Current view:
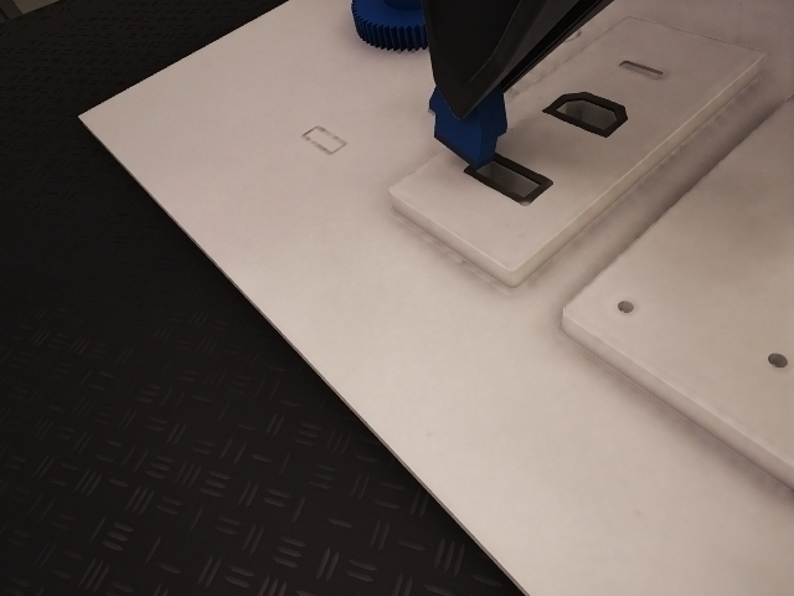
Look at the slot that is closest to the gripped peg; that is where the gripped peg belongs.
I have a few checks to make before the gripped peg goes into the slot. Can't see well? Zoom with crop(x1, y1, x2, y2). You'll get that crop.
crop(370, 30, 620, 280)
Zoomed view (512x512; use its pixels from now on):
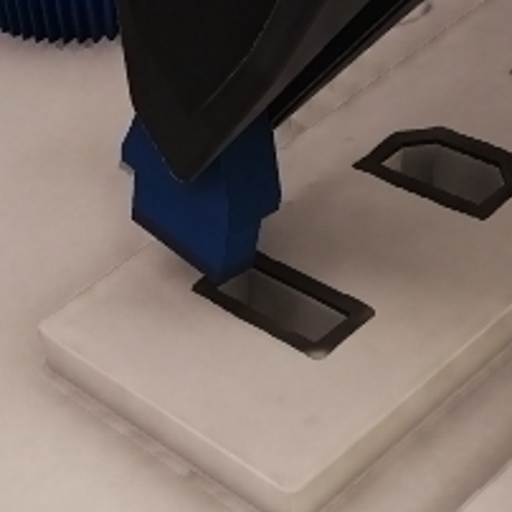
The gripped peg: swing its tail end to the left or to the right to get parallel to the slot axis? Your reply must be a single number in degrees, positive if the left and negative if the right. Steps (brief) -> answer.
Bottom at x=190, y=242
10 mm back along its center line: x=198, y=181
If it were straight, that would be at x=184, y=181
The difference has a component of 14.0 px to the right
At about 7.63 px/mm, that's 14.0 / 7.63 = 1.8 mm
Its tail end leans asin(1.8 / 10) = 10° that way, so its bottom points to the left
Answer: 10
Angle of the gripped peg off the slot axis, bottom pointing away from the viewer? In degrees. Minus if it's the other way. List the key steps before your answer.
Bottom at x=190, y=242
10 mm back along its center line: x=198, y=181
If it were straight, that would be at x=184, y=181
The difference has a component of 0.8 px toward the viewer
At about 4.49 px/mm, that's 0.8 / 4.49 = 0.2 mm
Its tail end leans asin(0.2 / 10) = 1° that way, so its bottom points away from the viewer
Answer: 1
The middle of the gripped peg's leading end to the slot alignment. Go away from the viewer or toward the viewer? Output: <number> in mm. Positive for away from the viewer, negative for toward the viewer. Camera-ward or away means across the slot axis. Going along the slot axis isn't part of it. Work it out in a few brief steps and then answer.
Bottom at x=190, y=242, slot at x=280, y=299
Gap along the axis ≈ 7.4 mm
Pushed straight in, it lands at x=195, y=284
Its miss has a component of 24.1 px away from the viewer
Scale that way ≈ 4.61 px/mm
Offset = 24.1 / 4.61 = 5.2 mm
Answer: -5.2
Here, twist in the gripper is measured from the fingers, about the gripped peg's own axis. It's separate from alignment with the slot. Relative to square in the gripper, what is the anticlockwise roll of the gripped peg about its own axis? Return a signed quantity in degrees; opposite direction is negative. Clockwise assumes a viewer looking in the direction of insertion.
-2
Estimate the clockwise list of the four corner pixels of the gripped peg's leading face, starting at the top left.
x=130, y=218, x=164, y=201, x=253, y=267, x=218, y=286
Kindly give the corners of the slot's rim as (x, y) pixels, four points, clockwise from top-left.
x=211, y=286, x=247, y=259, x=352, y=313, x=315, y=343
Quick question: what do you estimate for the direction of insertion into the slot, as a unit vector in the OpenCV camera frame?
[0.18, 0.61, 0.78]
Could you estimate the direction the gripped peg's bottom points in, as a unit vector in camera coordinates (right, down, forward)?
[0.00, 0.59, 0.81]
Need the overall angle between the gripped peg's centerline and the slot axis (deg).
11°
